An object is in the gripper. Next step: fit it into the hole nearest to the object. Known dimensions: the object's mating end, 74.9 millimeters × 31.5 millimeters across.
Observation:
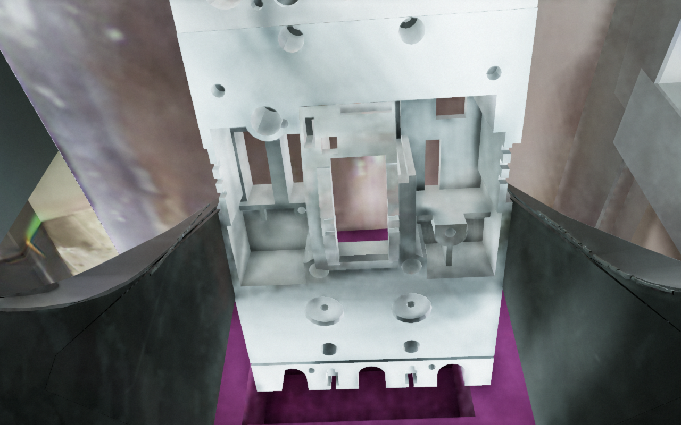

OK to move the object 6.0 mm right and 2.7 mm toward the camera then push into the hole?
Not yet. That move goes the wrong way. Tilt the object's back end 13 degrees toward the camera, pivoting on its leading end. Move the object 6.0 mm left and 2.7 mm toward the camera. Then slide it straight in.
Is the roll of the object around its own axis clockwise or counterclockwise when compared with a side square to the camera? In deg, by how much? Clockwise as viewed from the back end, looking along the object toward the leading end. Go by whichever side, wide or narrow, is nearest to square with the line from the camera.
Clockwise, 1 degree
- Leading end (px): (371, 351)
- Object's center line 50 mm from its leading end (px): (364, 233)
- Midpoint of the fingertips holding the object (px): (362, 181)
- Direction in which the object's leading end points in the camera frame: [0.07, 0.84, 0.53]
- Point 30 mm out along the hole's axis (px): (350, 327)
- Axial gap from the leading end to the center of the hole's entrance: 8.9 mm
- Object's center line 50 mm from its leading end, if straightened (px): (363, 260)
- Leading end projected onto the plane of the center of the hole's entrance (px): (372, 364)
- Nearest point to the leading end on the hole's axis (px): (354, 360)
